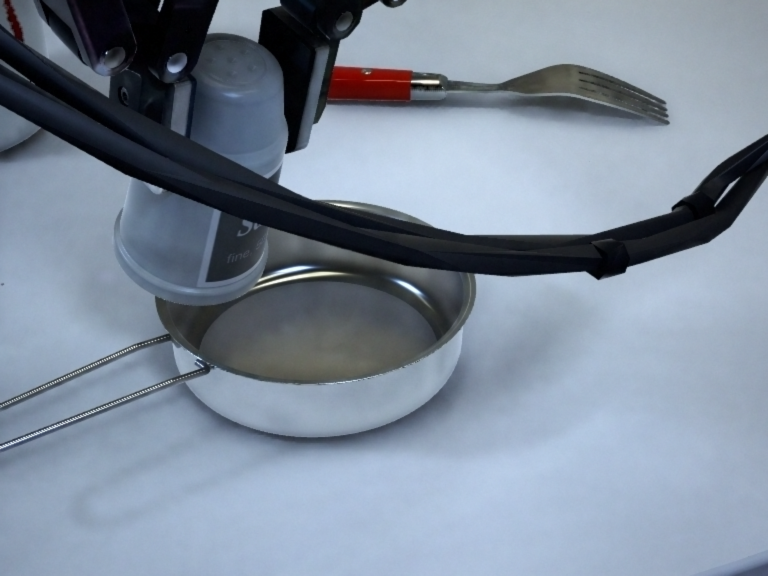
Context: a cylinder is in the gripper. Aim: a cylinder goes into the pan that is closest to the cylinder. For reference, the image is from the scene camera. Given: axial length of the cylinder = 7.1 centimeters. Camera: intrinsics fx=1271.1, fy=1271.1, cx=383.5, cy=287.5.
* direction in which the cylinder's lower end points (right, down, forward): [-0.26, 0.67, 0.70]
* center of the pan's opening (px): [316, 282]
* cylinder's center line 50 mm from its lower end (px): [218, 123]

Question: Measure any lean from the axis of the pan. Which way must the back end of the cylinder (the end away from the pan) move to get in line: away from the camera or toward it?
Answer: Away from the camera

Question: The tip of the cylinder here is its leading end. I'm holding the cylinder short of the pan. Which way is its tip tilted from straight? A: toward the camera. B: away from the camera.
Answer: B
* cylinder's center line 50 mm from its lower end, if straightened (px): [173, 98]
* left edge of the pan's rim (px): [163, 293]
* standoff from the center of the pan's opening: 15.1 mm
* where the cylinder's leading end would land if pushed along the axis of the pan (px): [194, 291]

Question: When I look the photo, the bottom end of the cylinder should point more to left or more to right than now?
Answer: right

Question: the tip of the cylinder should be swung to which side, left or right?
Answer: right
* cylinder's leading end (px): [189, 250]
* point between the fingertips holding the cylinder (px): [213, 156]
